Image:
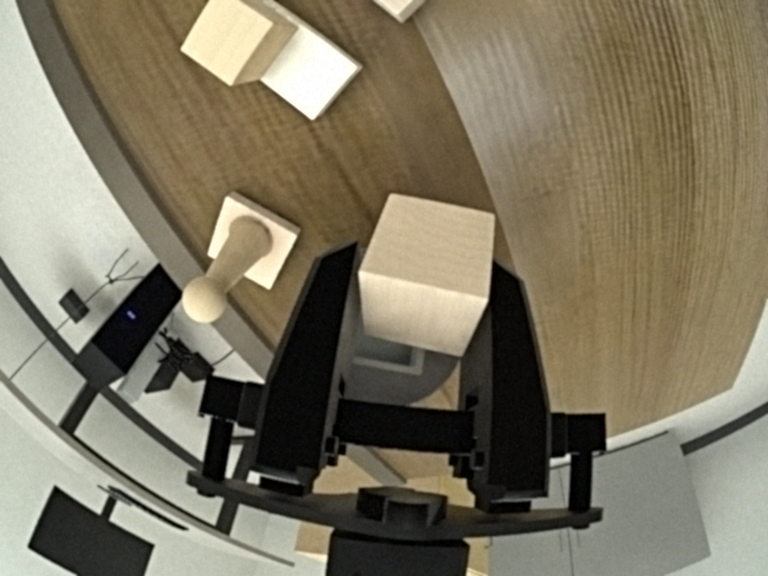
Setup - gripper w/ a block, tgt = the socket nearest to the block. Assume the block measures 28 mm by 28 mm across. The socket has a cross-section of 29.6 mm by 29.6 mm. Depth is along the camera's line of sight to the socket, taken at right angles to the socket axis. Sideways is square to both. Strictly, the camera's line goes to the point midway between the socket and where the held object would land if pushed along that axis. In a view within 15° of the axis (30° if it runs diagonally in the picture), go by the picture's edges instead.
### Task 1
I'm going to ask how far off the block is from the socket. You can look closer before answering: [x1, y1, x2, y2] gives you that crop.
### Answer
[250, 210, 480, 440]
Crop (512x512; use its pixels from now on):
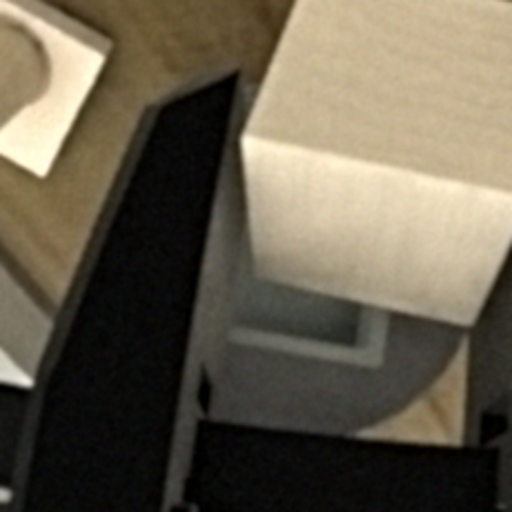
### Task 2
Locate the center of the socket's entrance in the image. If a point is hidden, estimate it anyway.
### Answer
[294, 249]
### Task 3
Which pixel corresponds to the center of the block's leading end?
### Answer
[384, 211]
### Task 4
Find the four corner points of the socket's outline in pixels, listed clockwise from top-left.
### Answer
[226, 153], [391, 185], [368, 350], [188, 316]
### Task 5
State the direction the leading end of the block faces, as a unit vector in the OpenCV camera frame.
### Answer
[0.00, 0.58, 0.81]
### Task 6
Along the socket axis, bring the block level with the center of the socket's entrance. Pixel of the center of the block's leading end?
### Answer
[352, 272]
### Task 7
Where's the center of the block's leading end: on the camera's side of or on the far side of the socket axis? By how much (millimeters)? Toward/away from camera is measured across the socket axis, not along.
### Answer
Camera's side, 0.2 mm
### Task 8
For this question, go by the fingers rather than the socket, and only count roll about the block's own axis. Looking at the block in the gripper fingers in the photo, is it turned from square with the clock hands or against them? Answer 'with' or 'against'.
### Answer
with
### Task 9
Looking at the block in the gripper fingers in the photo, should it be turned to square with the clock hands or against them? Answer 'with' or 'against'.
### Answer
against
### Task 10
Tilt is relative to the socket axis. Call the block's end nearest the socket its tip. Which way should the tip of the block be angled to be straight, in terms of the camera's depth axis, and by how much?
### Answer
Away from the camera, 10°
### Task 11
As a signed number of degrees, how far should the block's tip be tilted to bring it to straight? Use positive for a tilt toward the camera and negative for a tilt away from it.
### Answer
-10°
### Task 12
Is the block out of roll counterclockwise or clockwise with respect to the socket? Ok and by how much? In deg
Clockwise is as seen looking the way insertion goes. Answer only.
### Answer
Clockwise, 6°
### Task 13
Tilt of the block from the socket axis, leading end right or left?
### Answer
Right
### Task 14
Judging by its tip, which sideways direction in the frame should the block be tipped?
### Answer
Left
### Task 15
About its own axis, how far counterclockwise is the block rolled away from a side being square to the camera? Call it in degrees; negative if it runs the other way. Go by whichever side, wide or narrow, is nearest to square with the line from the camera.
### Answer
-3
